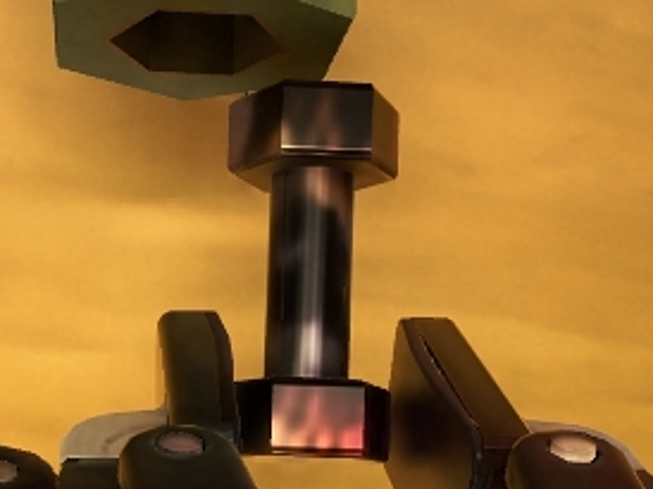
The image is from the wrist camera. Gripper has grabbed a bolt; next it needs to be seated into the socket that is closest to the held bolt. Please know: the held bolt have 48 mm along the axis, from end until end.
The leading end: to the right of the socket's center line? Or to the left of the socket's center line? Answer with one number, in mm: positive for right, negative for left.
+15.9

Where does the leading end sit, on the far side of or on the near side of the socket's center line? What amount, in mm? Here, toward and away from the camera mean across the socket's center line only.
Far side, 1.8 mm

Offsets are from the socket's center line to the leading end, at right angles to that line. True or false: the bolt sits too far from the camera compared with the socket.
True
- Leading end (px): [314, 99]
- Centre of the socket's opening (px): [197, 44]
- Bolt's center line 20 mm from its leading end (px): [310, 248]
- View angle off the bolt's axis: 71.6 deg
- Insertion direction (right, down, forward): [0.04, -1.00, 0.07]
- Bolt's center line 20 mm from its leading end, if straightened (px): [310, 247]
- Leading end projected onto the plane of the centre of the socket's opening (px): [316, 50]
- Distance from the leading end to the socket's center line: 16.0 mm
